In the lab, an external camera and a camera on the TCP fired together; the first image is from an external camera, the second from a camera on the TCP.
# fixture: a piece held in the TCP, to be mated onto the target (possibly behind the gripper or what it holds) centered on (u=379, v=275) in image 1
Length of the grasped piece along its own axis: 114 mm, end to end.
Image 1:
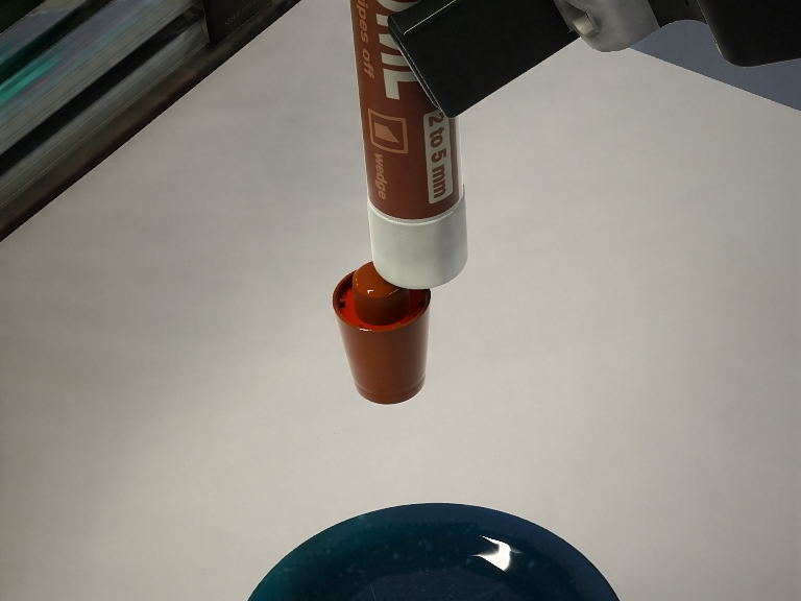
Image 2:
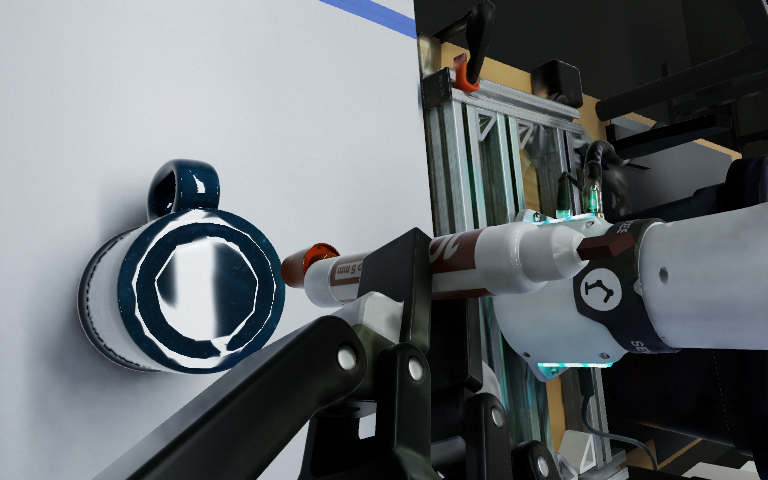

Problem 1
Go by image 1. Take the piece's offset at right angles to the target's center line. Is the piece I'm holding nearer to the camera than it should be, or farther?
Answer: It's farther than it should be.
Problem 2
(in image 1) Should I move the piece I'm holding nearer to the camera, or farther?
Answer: I should move it nearer.
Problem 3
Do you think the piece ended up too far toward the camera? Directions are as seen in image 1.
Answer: No
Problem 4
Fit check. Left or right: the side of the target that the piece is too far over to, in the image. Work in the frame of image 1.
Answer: Right
